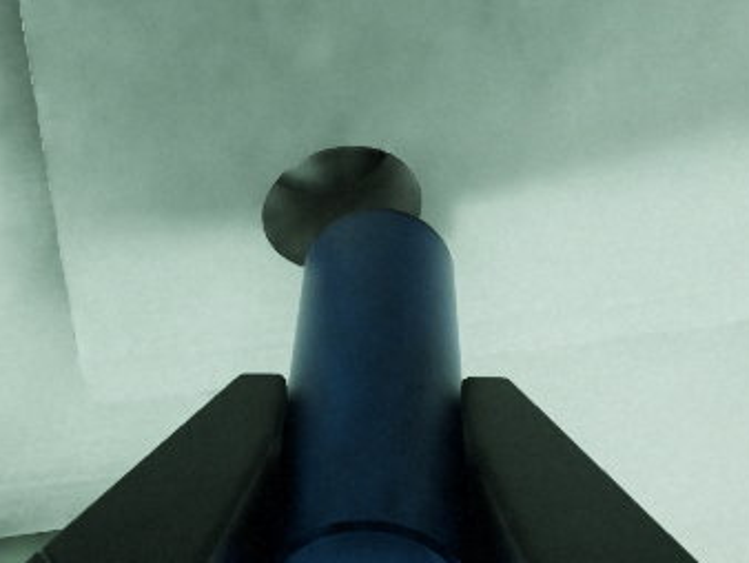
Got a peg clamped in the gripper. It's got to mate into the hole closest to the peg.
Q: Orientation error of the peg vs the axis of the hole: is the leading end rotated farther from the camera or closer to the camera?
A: Farther
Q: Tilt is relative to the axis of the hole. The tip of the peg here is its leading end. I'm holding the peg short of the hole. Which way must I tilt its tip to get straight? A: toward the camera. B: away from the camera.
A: A
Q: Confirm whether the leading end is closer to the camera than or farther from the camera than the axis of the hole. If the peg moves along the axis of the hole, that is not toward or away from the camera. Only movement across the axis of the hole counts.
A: Farther
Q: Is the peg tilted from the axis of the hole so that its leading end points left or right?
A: Right
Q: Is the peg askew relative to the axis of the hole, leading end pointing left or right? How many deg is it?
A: Right, 9 degrees
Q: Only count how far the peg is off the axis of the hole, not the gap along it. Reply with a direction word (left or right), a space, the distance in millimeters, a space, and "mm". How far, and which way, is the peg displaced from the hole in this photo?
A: right 2 mm
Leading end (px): (379, 273)
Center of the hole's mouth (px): (342, 211)
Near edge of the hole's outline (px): (325, 150)
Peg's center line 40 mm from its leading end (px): (371, 527)
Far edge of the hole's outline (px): (358, 268)
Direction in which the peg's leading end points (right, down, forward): [0.06, -0.33, 0.94]
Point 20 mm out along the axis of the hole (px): (378, 347)
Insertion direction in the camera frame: [-0.15, -0.53, 0.83]
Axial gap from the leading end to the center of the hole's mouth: 5 mm
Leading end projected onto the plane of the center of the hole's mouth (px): (370, 242)
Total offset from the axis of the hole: 6 mm
